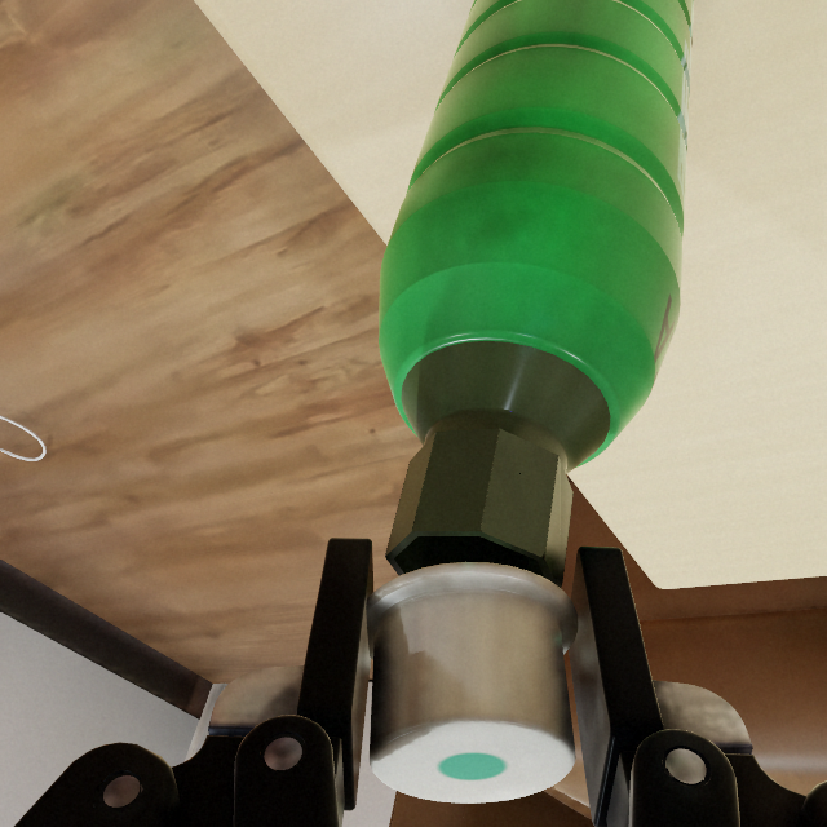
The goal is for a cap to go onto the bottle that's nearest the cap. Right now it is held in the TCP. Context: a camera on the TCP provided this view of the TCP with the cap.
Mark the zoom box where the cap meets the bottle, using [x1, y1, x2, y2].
[290, 467, 650, 827]
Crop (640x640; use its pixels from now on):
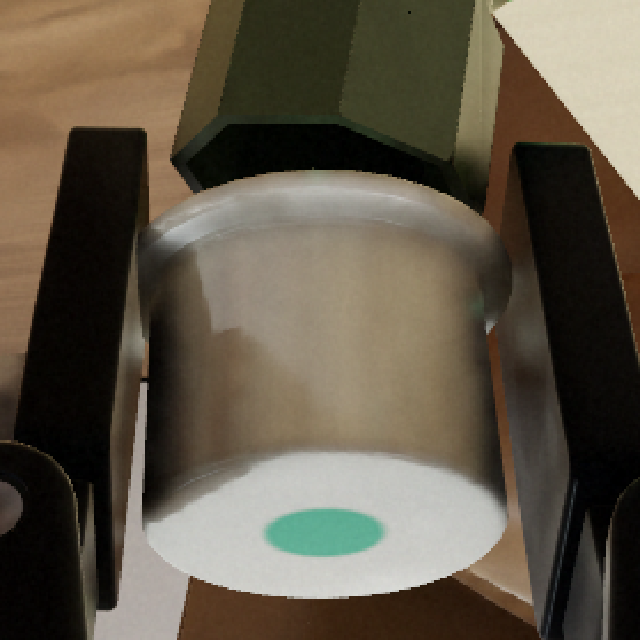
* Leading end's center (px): (314, 277)
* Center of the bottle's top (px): (323, 192)
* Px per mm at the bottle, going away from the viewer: 4.9
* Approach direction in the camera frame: [0.21, -0.78, 0.59]
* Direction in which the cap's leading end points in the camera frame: [0.00, -0.72, 0.70]
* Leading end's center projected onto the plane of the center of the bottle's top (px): (326, 212)
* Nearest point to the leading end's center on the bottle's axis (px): (311, 258)
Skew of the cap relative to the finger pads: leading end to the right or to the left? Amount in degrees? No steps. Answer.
Left, 2°
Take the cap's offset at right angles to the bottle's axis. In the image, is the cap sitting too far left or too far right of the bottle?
Right
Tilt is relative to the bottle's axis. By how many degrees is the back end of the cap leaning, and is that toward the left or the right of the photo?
12°, toward the right.
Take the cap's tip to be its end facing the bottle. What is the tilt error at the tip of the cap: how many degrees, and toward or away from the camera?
8° away from the camera
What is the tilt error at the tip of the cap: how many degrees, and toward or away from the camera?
8° away from the camera
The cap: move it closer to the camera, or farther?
Closer
